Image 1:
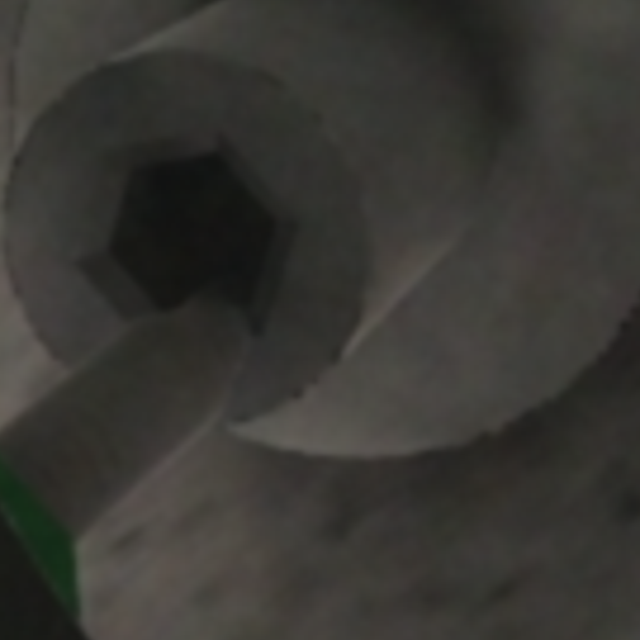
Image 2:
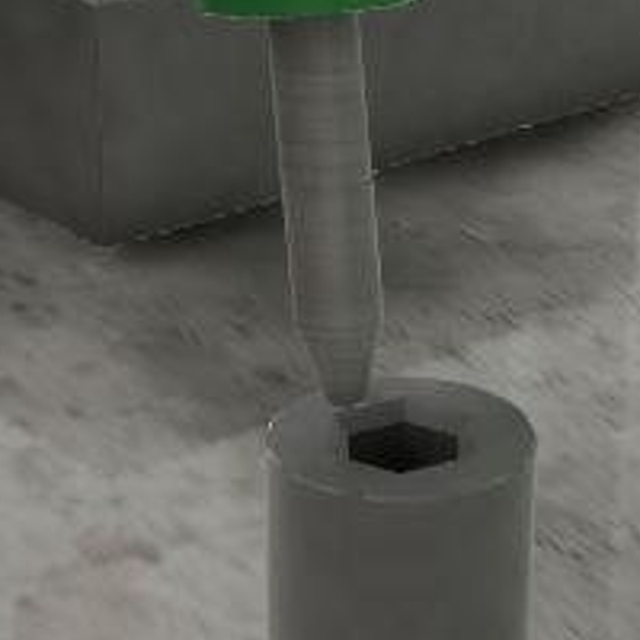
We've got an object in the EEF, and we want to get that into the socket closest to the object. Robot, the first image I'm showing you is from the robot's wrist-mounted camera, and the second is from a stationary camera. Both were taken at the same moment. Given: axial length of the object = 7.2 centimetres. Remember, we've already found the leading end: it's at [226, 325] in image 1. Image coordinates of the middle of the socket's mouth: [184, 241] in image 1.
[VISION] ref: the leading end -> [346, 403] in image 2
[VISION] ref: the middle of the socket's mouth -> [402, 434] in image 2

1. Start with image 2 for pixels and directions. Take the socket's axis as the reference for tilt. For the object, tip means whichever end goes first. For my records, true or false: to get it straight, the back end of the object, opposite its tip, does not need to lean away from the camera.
True
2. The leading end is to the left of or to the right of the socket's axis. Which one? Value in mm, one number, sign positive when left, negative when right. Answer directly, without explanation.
+4
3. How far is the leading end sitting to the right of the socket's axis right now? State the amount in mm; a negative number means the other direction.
-4
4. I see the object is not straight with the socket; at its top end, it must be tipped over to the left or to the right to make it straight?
It must be tipped to the right.
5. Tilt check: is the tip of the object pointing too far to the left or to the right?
right
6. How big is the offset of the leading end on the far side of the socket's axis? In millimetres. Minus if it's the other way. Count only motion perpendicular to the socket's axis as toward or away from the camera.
-3
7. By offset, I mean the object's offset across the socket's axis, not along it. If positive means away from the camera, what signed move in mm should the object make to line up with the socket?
+3 mm
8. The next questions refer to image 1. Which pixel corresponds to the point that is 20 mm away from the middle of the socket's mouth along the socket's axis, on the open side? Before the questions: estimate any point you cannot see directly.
[69, 328]
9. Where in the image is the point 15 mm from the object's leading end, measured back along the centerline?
[100, 432]
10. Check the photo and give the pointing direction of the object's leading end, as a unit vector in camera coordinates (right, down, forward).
[0.48, -0.35, 0.80]
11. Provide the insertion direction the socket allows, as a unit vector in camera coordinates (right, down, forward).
[0.33, -0.22, 0.92]
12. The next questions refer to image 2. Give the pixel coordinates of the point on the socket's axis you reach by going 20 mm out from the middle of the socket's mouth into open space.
[406, 207]
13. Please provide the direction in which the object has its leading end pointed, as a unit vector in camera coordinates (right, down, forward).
[0.05, 0.98, 0.19]
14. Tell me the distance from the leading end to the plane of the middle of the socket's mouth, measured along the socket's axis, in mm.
4 mm
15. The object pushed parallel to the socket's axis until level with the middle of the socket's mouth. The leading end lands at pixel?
[346, 449]
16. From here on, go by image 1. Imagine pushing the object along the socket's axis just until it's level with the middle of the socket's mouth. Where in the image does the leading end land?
[247, 307]
